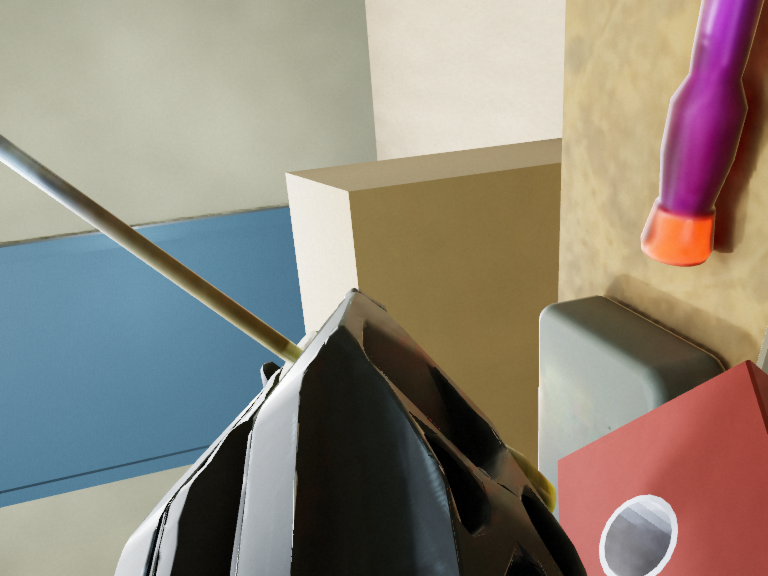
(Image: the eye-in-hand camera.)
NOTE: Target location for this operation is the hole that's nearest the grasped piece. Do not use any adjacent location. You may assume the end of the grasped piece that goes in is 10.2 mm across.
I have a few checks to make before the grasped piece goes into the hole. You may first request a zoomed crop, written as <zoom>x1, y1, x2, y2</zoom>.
<zoom>470, 316, 730, 576</zoom>
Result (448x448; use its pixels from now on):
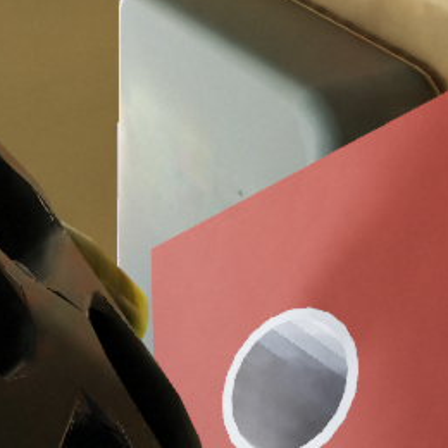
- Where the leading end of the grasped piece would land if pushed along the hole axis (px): (249, 420)
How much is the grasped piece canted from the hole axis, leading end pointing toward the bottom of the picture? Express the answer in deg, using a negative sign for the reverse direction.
-1
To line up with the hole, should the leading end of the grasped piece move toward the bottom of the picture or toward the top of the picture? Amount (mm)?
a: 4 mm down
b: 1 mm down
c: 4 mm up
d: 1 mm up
c
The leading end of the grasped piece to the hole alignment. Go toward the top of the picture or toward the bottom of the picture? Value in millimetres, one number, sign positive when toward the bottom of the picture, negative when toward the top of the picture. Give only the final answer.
-4
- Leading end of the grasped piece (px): (112, 329)
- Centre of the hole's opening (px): (287, 384)
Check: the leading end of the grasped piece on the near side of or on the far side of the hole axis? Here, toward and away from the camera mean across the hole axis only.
Far side
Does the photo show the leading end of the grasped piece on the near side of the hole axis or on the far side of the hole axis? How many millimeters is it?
Far side, 2 mm
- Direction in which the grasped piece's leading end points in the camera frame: [0.79, 0.54, 0.30]
